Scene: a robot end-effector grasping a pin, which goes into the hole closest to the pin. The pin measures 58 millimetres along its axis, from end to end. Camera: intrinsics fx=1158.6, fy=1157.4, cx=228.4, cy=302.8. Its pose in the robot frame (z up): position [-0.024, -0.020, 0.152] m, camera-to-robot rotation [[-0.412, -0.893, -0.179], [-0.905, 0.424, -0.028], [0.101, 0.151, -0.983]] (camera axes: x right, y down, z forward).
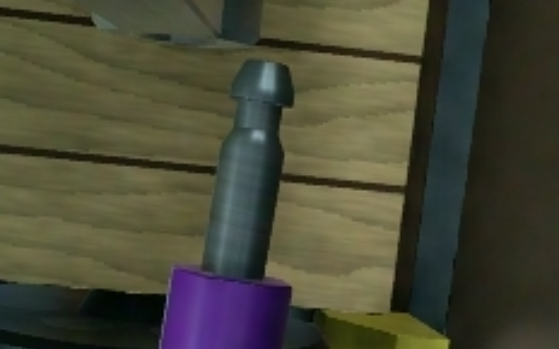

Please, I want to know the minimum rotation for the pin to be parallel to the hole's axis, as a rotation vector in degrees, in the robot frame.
[-1, -2, 4]
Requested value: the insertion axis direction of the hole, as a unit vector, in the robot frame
[0.86, -0.51, 0.02]
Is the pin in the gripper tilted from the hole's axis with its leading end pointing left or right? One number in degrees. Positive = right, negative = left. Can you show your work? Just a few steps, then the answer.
Leading end at (267, 62)
20 mm back along its center line: (231, 277)
If it were straight, that would be at (243, 277)
The difference has a component of 12.6 px left
At about 10.65 px/mm, that's 12.6 / 10.65 = 1.2 mm
Its tail end leans asin(1.2 / 20) = 3° that way, so its leading end points right
So: 3
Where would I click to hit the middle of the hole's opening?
(175, 38)
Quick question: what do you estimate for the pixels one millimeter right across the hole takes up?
11.2
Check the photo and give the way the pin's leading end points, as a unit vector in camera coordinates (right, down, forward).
[0.16, -0.98, -0.11]
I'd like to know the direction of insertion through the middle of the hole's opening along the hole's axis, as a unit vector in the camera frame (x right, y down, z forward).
[0.10, -0.98, -0.16]
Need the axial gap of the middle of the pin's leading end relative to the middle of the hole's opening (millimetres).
1.2
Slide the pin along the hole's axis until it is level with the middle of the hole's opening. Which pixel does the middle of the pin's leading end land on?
(268, 49)
